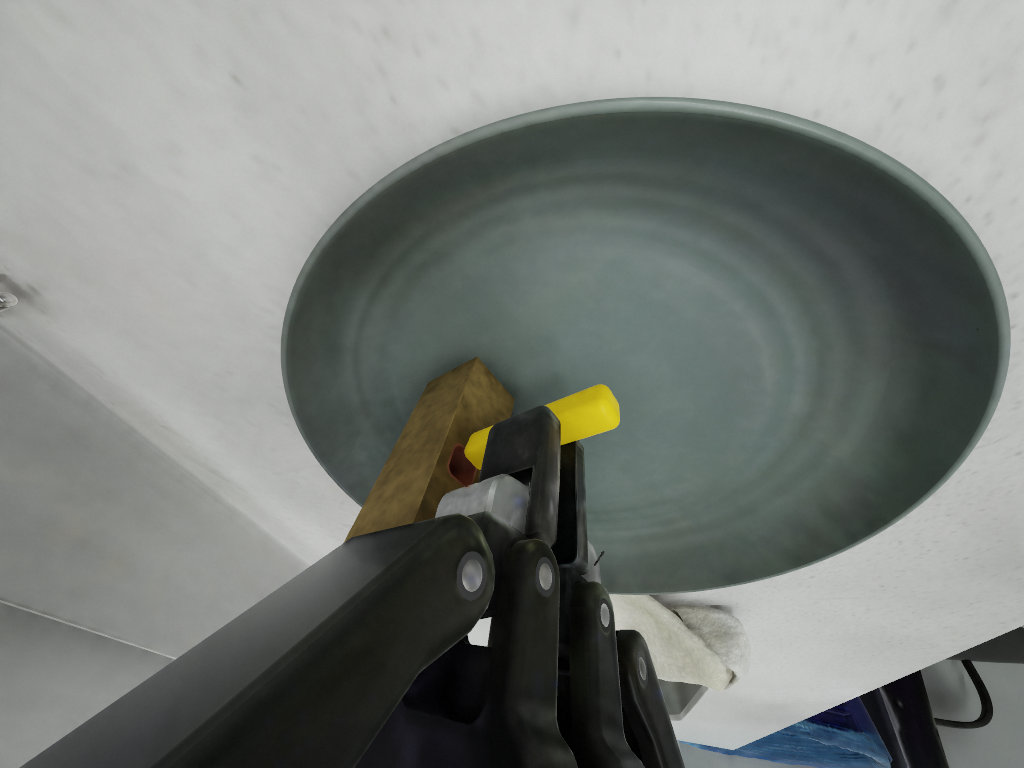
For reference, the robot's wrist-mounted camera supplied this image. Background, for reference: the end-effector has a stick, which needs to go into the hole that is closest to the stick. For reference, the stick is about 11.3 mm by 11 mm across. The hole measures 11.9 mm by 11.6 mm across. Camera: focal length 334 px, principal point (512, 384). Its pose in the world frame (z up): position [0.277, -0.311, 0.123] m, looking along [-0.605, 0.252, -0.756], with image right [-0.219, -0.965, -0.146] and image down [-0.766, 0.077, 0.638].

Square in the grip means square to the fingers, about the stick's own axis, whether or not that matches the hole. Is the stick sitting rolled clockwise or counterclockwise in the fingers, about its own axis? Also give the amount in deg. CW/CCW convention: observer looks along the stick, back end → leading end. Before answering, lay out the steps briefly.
Across its leading end, its midline runs from (464, 443) to (482, 462)
Square in the fingers, that would run from (464, 445) to (482, 460)
So it's rolled about 8° clockwise
=> 8° clockwise
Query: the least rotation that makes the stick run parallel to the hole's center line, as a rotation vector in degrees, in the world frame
[1, 0, 0]
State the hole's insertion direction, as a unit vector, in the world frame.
[-0.39, 0.92, 0.00]
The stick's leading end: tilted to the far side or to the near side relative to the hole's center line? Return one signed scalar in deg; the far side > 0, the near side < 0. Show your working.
Leading end at (473, 452)
50 mm back along its center line: (605, 406)
If it were straight, that would be at (605, 405)
The difference has a component of 0.8 px to the near side
At about 0.92 px/mm, that's 0.8 / 0.92 = 0.9 mm
Its back end leans asin(0.9 / 50) = 1° that way, so its leading end points to the far side
=> 1
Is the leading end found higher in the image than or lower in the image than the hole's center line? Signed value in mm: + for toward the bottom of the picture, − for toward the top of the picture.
-2.9
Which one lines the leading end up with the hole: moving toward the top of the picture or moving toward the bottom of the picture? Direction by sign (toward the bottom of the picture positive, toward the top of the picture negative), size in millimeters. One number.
2.9
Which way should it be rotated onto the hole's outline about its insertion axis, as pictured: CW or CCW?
CCW
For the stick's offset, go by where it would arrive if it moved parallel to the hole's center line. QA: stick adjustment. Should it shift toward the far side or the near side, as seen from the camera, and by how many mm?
Near side, 4.0 mm
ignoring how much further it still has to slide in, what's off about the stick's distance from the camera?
it's too far
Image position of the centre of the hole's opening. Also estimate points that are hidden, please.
(463, 465)
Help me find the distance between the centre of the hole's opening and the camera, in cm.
12.0 cm
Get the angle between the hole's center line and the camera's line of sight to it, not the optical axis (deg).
50
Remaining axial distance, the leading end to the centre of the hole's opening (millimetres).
2.8 mm
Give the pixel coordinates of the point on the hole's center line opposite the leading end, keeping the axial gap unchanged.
(469, 463)
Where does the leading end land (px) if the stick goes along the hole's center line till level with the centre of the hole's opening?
(467, 455)
